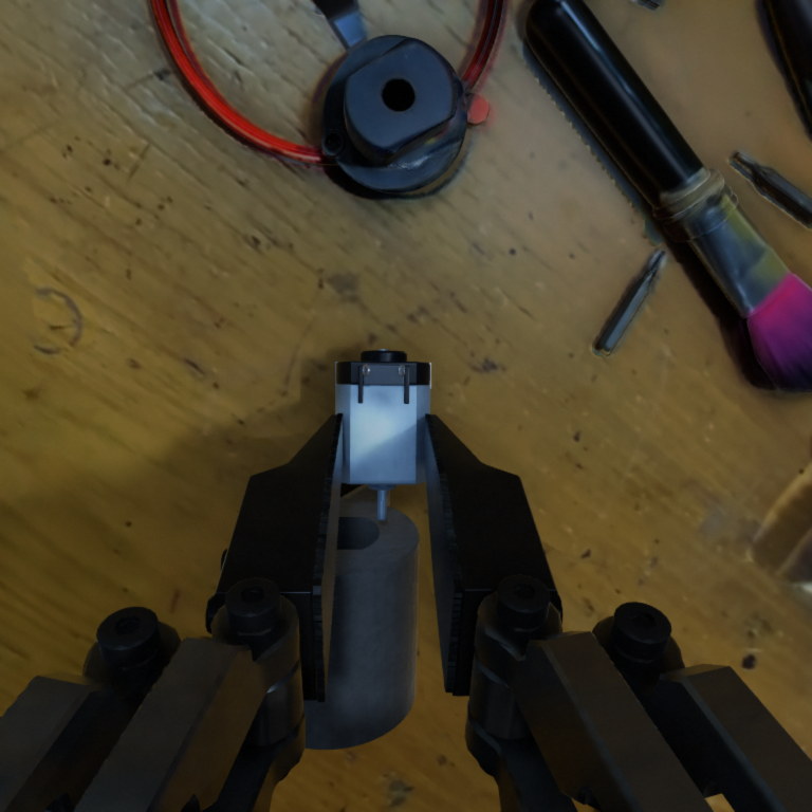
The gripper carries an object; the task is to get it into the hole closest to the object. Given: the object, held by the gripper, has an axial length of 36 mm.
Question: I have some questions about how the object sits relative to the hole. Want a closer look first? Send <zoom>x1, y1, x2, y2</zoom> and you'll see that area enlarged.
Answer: <zoom>180, 270, 540, 630</zoom>
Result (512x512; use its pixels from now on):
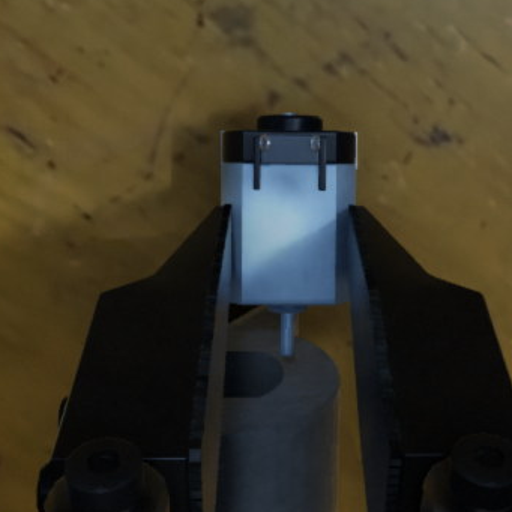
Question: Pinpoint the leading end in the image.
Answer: (287, 355)
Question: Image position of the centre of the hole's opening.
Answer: (214, 373)
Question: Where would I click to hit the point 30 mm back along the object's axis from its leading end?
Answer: (289, 155)
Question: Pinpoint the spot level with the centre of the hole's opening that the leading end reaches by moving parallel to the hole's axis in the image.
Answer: (287, 373)
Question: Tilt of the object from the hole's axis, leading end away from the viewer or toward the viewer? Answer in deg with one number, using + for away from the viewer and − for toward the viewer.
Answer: -14
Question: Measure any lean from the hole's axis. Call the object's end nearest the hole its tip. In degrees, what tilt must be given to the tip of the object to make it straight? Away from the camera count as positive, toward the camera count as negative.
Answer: +14°
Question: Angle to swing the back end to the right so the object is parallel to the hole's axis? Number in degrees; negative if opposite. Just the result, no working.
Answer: -1
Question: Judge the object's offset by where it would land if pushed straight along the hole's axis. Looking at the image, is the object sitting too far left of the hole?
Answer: No
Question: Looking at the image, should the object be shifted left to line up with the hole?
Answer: Yes
